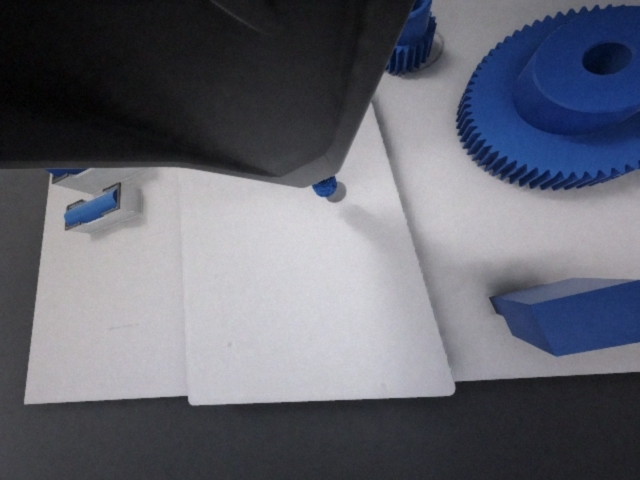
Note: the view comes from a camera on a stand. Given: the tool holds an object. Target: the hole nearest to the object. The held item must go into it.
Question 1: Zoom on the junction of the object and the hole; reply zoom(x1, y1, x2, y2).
zoom(270, 150, 370, 250)
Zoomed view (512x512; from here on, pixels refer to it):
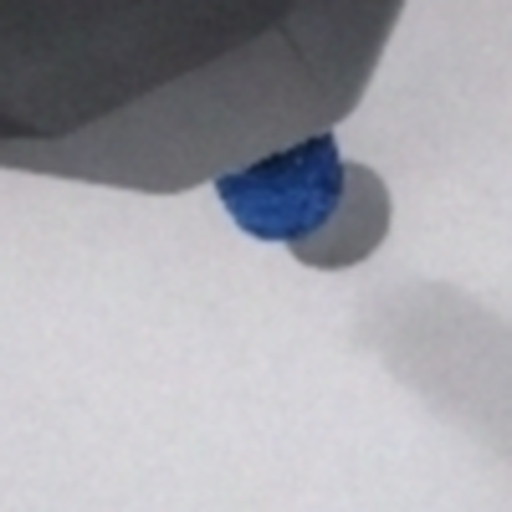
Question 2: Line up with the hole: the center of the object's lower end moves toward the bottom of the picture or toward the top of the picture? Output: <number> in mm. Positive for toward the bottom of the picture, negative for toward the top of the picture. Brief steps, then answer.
Bottom at x=283, y=186, hole at x=334, y=214
Gap along the axis ≈ 11.8 mm
Pushed straight in, it lands at x=323, y=246
Its miss has a component of 30.8 px toward the bottom of the picture
Scale that way ≈ 11.96 px/mm
Offset = 30.8 / 11.96 = 2.6 mm
So: -2.6
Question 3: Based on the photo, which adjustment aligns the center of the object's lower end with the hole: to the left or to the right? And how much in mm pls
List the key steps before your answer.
Bottom at x=283, y=186, hole at x=334, y=214
Gap along the axis ≈ 11.8 mm
Pushed straight in, it lands at x=323, y=246
Its miss has a component of 11.9 px to the left
Scale that way ≈ 12.36 px/mm
Offset = 11.9 / 12.36 = 1.0 mm
So: 1.0 mm right
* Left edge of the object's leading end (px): x=223, y=190
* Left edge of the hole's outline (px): x=280, y=220
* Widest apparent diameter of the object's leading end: 123 px
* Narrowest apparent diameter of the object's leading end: 111 px
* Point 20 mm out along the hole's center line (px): x=262, y=90
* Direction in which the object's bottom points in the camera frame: [0.18, 0.16, 0.97]
